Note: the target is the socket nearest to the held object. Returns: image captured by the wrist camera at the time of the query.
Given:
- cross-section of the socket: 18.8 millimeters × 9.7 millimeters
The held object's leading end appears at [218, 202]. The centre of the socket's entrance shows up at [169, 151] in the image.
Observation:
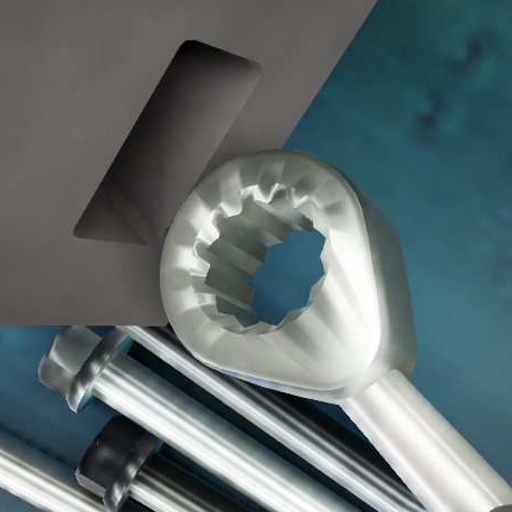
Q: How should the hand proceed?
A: Roll the held object 16° counterclockwise, as seen from its rear end. Then slide it straight in.
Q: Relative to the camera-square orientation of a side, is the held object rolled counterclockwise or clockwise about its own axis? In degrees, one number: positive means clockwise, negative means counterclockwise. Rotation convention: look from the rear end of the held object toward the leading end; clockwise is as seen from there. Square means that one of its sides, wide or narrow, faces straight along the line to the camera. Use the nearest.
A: -9
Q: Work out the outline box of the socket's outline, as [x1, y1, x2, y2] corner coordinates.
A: [69, 36, 268, 246]
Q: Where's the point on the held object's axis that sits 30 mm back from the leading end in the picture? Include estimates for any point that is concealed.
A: [474, 481]
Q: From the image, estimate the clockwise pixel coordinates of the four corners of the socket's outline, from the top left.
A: [185, 36], [268, 66], [156, 246], [69, 237]
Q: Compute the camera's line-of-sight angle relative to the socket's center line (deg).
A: 51°
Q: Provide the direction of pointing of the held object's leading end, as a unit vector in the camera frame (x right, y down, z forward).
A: [-0.63, -0.67, 0.39]
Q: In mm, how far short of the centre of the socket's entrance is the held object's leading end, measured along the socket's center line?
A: 6.8 mm
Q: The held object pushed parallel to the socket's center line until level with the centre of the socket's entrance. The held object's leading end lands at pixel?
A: [170, 150]
